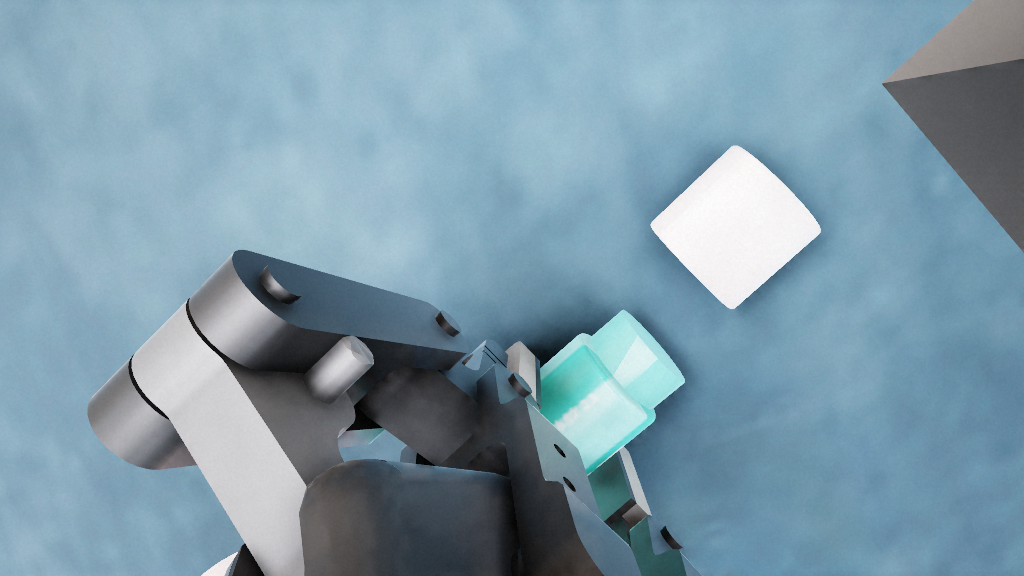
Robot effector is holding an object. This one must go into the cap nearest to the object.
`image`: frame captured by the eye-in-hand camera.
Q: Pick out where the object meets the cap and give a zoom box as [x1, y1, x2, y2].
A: [540, 130, 870, 460]
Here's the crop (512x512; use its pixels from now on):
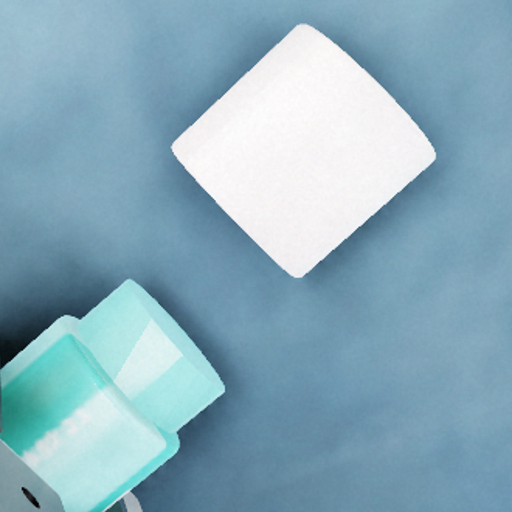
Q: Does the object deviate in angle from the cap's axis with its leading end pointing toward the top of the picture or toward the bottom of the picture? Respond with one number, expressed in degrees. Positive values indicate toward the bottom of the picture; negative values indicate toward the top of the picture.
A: 1
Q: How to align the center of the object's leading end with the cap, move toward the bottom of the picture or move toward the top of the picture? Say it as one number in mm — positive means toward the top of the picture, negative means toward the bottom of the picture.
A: 7
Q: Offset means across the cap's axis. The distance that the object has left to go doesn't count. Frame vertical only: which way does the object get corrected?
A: Toward the top
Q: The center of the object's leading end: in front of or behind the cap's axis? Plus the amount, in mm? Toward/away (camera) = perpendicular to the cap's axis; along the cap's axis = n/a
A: Unclear from this view: somewhere between 9 mm in front and 9 mm behind. I'd look again from closer, or from another side.
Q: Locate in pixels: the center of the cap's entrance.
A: [232, 212]
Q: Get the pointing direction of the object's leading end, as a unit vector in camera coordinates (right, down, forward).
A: [0.72, -0.66, -0.21]
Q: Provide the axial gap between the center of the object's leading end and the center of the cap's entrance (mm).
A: 17 mm
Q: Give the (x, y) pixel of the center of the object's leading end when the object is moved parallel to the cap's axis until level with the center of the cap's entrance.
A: [269, 251]
